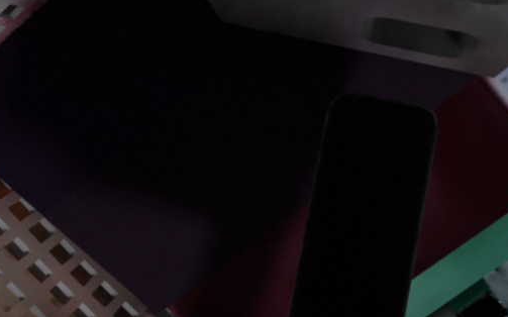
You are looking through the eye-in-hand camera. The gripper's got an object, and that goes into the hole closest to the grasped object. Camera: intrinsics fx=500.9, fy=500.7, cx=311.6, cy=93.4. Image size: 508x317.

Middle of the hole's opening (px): [416, 38]
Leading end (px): [384, 100]
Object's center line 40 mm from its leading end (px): [349, 287]
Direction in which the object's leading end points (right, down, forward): [0.21, -0.96, 0.19]
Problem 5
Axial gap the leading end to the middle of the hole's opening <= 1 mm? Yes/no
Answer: No
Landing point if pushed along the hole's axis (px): [396, 42]
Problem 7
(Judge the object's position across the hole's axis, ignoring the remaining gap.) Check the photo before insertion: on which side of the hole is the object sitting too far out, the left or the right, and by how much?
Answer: The left, 4.2 mm
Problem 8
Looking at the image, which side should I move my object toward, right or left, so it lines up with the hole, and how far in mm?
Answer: Right, 4.2 mm
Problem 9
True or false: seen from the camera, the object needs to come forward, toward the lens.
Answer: True
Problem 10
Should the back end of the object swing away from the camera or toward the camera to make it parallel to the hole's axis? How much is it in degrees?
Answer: 0°
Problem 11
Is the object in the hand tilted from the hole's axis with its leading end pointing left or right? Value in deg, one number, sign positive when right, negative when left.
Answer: -1
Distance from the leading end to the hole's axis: 6.6 mm
